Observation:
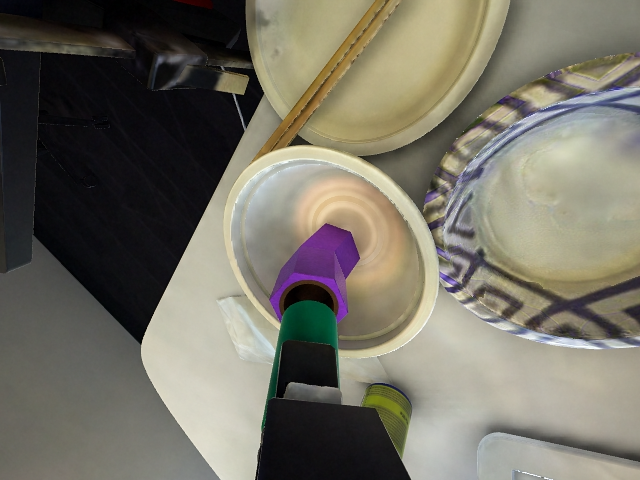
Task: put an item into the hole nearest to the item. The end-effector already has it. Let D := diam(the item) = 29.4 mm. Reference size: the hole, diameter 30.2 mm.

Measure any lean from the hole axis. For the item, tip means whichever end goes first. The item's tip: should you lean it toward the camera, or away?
away
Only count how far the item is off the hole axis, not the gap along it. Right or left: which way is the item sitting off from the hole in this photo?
right
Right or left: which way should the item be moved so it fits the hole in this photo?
left
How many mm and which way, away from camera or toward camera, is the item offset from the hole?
2.7 mm toward the camera.
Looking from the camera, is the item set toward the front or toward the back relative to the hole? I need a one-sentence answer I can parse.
It is set toward the front.
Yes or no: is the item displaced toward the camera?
Yes
